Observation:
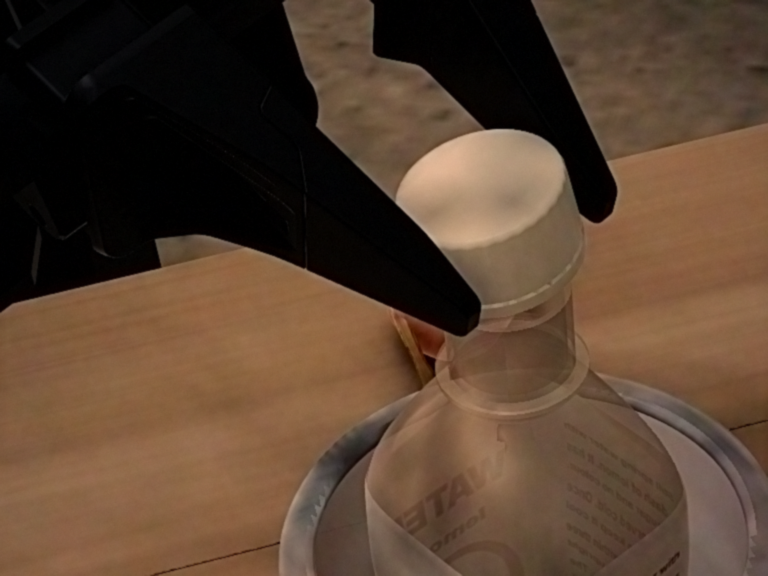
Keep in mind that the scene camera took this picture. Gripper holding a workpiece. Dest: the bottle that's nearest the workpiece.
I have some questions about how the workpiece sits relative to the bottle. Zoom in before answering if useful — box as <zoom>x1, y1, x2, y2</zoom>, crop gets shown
<zoom>330, 130, 610, 410</zoom>
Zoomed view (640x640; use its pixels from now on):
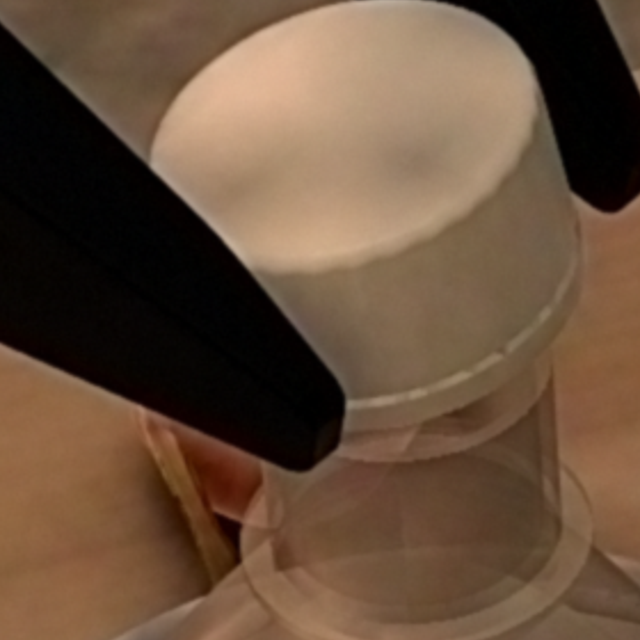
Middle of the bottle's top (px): x=401, y=362
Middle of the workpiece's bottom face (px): x=394, y=294
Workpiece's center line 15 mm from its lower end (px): x=350, y=159
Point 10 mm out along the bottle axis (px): x=392, y=267
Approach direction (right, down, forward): [0.11, 0.77, 0.62]
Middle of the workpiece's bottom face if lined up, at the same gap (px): x=397, y=322
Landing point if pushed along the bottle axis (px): x=398, y=334
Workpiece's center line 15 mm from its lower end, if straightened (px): x=380, y=147
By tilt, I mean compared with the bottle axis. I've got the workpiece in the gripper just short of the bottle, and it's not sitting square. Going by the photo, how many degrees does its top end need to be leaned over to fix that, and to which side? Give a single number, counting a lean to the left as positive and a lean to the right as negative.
-10°
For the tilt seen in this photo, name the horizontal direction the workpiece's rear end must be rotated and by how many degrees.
Right, 10°
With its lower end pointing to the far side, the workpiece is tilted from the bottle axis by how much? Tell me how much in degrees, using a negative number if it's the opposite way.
+3
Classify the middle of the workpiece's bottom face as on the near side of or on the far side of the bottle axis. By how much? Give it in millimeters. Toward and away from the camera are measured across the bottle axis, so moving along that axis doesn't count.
Far side, 3.7 mm
